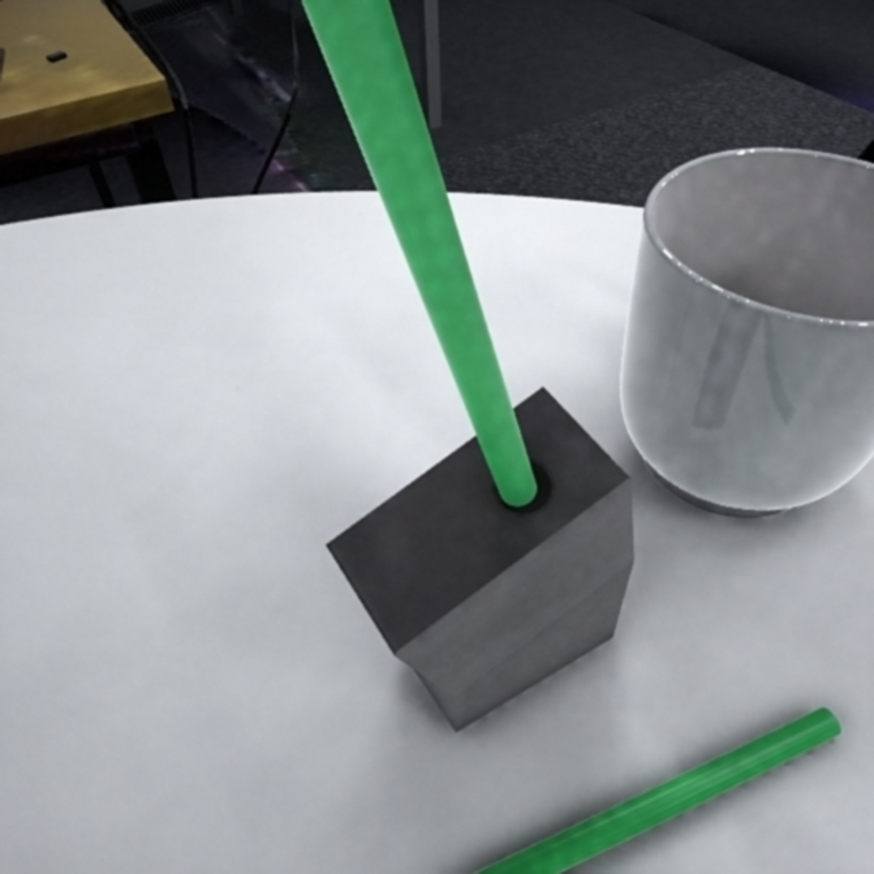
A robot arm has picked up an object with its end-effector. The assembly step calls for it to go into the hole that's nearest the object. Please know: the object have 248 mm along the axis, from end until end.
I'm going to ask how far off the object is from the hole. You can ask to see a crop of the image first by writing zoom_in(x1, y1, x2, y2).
zoom_in(460, 440, 620, 600)
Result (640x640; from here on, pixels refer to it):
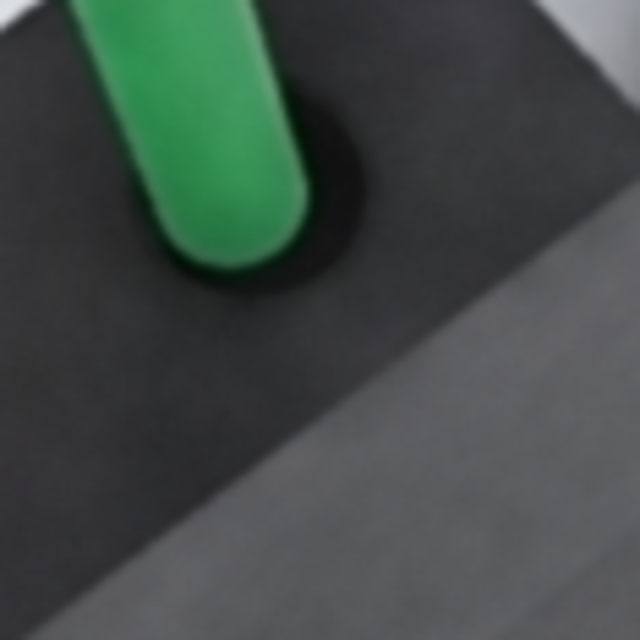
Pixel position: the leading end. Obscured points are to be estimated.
[231, 197]
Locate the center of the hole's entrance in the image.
[253, 190]
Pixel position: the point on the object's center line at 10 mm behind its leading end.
[199, 106]
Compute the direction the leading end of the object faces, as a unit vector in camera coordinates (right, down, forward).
[0.24, 0.50, 0.83]
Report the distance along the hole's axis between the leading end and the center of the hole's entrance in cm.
0.30 cm
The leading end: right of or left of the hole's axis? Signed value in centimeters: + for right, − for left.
-0.12
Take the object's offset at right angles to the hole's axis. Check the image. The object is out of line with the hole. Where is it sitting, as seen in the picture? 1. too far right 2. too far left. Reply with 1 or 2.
2
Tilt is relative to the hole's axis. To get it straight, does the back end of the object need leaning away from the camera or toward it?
Toward the camera
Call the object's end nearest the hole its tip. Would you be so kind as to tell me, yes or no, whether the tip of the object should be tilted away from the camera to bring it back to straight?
Yes
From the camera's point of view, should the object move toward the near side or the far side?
Toward the far side.
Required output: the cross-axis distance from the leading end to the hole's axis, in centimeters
0.18 cm
